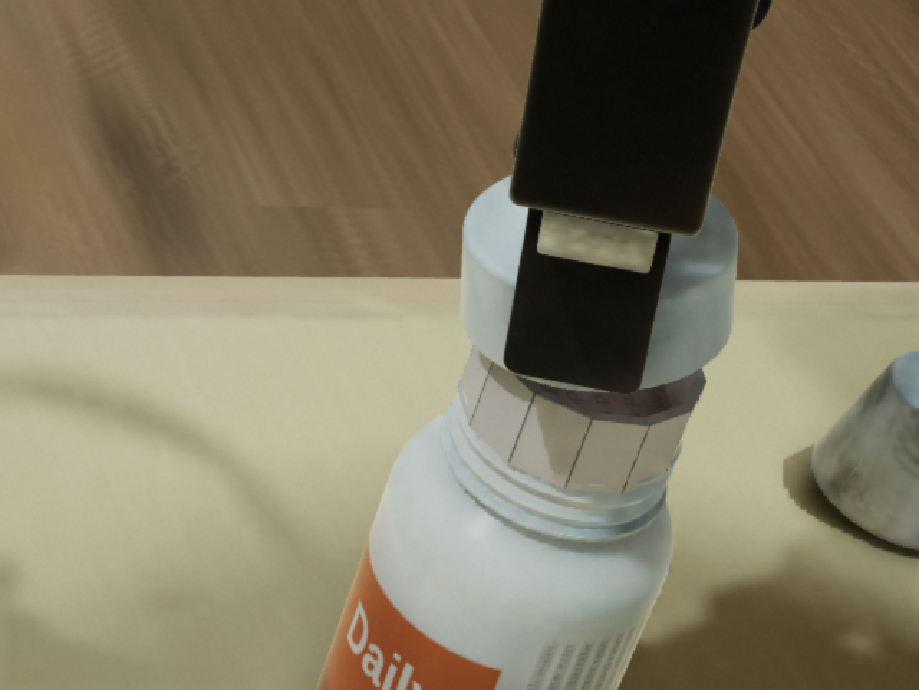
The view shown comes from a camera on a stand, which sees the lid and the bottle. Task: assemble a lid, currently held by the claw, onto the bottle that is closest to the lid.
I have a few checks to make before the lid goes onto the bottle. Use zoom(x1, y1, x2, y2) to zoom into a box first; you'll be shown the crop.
zoom(400, 110, 820, 530)
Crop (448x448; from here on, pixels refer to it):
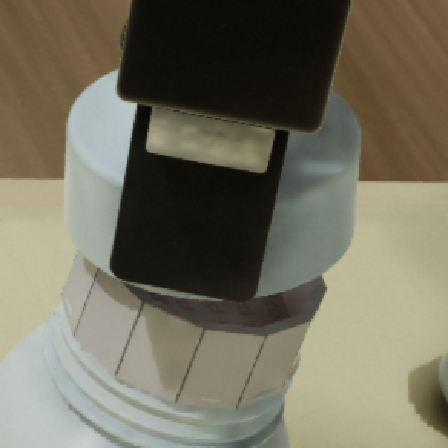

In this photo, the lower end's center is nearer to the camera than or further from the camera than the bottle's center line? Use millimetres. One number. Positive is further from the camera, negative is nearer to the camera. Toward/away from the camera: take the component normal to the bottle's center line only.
-0.8

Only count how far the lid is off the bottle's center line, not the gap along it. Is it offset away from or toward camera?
Toward

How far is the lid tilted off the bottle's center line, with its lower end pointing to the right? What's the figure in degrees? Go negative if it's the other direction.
15

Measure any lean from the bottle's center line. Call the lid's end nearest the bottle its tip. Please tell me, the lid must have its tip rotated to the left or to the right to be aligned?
To the left.

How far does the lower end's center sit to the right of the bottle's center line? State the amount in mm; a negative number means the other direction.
-1.9
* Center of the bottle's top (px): [208, 255]
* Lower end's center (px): [209, 218]
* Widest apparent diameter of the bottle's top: 246 px
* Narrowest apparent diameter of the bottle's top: 135 px
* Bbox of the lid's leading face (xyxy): [63, 142, 354, 301]
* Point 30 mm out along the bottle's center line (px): [269, 98]
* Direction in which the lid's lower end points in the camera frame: [-0.01, 0.83, 0.55]
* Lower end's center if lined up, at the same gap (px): [221, 220]
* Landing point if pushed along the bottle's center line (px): [195, 253]
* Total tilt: 16 deg
